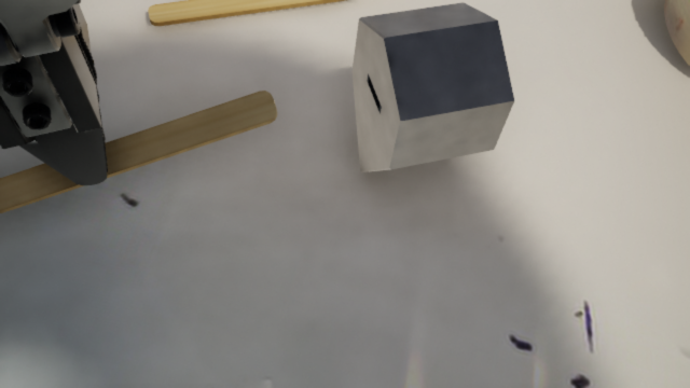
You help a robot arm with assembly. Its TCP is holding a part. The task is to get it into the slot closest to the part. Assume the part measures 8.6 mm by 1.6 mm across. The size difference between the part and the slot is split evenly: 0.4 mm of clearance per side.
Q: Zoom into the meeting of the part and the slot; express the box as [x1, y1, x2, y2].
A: [150, 0, 460, 310]
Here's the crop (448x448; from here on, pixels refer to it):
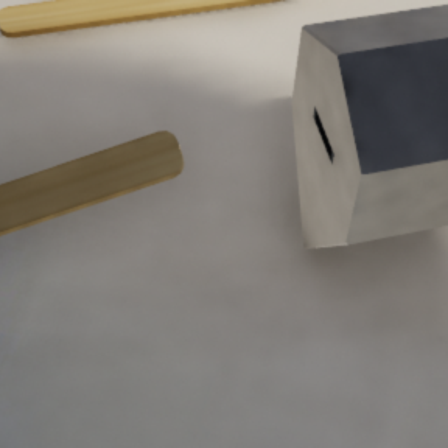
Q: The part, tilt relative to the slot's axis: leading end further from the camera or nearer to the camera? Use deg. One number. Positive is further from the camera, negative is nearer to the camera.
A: -11
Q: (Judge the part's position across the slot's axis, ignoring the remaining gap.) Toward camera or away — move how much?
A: 3.7 mm toward the camera.
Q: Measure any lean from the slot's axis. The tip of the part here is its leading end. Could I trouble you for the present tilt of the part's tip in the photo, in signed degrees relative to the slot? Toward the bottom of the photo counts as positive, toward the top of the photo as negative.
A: -9°
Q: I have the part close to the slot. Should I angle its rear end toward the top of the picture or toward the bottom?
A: Top
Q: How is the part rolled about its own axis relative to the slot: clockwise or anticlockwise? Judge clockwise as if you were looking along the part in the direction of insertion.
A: clockwise
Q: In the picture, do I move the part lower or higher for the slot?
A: Move it lower in the picture.
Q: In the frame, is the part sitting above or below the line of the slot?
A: Above
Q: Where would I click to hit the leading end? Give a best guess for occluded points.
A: [180, 149]
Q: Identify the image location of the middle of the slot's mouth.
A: [323, 135]
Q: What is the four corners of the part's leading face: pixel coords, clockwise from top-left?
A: [173, 128], [174, 131], [187, 171], [186, 168]
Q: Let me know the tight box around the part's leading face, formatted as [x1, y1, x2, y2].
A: [173, 128, 187, 171]
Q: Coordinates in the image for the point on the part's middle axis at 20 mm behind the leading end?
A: [72, 186]
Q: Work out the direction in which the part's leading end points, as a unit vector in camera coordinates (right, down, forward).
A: [0.95, -0.32, 0.01]
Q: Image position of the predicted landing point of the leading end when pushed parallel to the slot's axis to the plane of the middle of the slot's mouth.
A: [316, 127]
